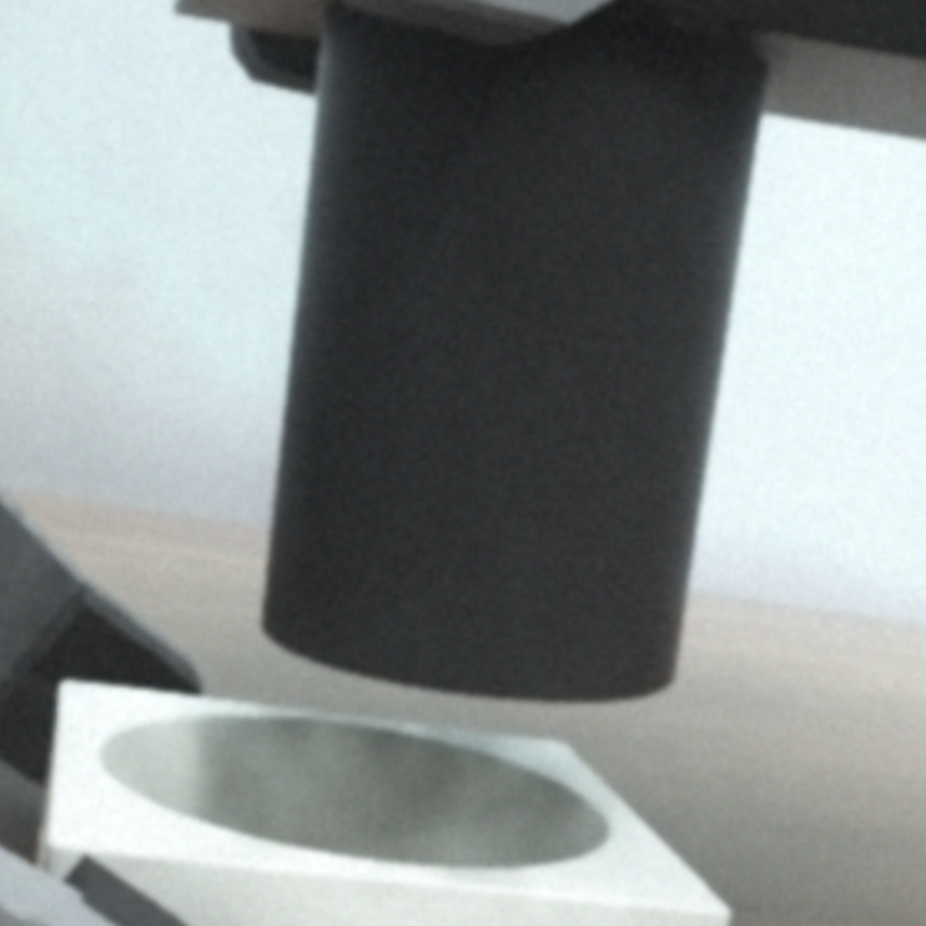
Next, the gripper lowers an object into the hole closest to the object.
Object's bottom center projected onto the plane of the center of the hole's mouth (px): (449, 758)
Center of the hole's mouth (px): (357, 782)
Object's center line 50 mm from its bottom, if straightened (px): (573, 56)
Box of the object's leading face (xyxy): [259, 609, 674, 704]
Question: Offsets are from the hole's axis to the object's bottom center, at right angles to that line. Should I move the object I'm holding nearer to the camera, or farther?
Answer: I should move it nearer.
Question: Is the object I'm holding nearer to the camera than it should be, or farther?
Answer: It's farther than it should be.
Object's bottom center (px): (468, 652)
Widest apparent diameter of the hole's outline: 518 px
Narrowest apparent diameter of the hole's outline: 131 px
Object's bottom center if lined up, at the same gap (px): (377, 666)
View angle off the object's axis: 79°
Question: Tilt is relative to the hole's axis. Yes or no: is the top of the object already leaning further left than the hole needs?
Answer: yes
